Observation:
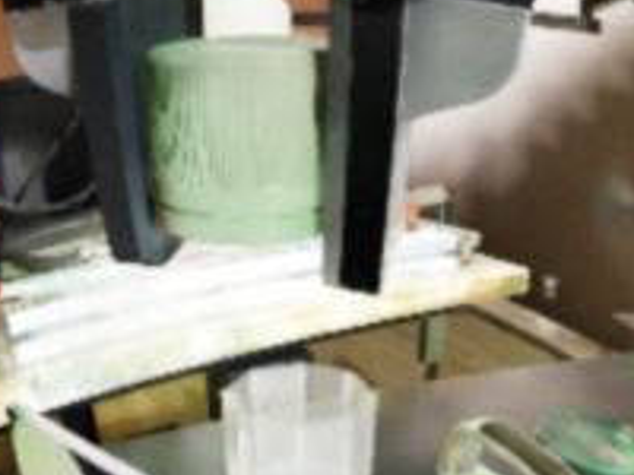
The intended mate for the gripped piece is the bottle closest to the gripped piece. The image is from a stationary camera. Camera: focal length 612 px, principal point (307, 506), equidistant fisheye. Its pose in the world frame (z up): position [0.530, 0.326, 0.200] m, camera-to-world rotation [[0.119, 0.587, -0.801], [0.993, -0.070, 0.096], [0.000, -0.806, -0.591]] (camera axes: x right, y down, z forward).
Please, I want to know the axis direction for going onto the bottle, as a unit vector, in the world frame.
[0.00, 0.00, -1.00]
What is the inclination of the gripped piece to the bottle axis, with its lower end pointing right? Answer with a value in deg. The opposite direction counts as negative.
-1
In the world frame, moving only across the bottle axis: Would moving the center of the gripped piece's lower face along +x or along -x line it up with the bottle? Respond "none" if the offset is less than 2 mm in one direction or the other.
+x
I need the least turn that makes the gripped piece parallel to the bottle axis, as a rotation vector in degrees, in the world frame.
[0, -13, 0]
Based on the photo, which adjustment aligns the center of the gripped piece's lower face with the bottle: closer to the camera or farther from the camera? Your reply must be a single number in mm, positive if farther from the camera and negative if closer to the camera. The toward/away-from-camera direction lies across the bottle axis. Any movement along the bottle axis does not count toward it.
-8.9
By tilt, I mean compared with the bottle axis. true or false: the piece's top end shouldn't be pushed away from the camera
false
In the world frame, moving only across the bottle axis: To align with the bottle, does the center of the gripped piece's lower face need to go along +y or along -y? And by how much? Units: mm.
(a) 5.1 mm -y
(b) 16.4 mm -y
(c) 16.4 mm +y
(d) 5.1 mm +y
d
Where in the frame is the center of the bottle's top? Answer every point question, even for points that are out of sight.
(298, 391)
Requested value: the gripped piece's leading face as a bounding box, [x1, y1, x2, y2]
[156, 181, 346, 247]
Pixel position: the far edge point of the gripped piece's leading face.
(253, 181)
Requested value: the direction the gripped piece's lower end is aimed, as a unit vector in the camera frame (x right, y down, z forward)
[-0.03, 0.66, 0.75]
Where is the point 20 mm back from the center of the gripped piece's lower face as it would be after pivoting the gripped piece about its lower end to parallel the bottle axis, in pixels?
(248, 63)
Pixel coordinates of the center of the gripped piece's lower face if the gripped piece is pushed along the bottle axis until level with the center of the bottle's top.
(256, 366)
